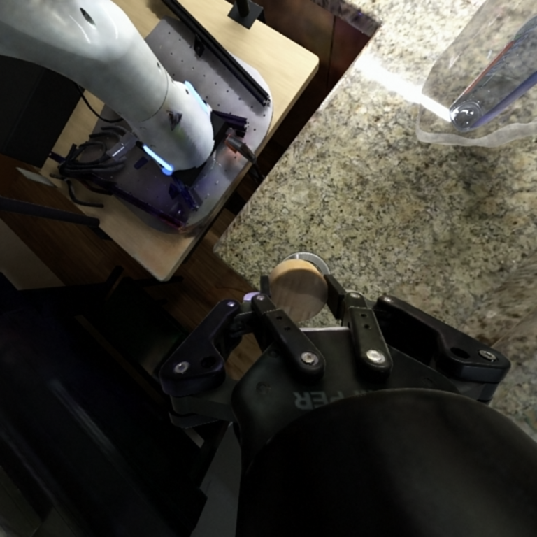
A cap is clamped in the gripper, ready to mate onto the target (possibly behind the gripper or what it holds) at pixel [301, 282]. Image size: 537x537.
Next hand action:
Tilt the cap's tail end 12.8° to the left and 19.1° toward the top of the picture, pivoting on its leading end. Shift the cap 6.7 mm to the right and 1.3 mm toward the top of the picture. Then push it straight on.
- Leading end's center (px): (293, 284)
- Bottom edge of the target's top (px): (301, 304)
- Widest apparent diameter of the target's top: 44 px
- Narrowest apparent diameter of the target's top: 43 px
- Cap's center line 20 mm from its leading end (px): (297, 294)
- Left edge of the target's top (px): (279, 281)
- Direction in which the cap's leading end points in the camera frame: [-0.04, -0.33, 0.94]
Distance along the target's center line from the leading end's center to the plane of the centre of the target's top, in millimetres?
Unclear when looking along the axis: about 0 to 19 mm. A look from the side would help.
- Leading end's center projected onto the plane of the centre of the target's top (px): (294, 283)
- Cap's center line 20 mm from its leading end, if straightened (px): (292, 286)
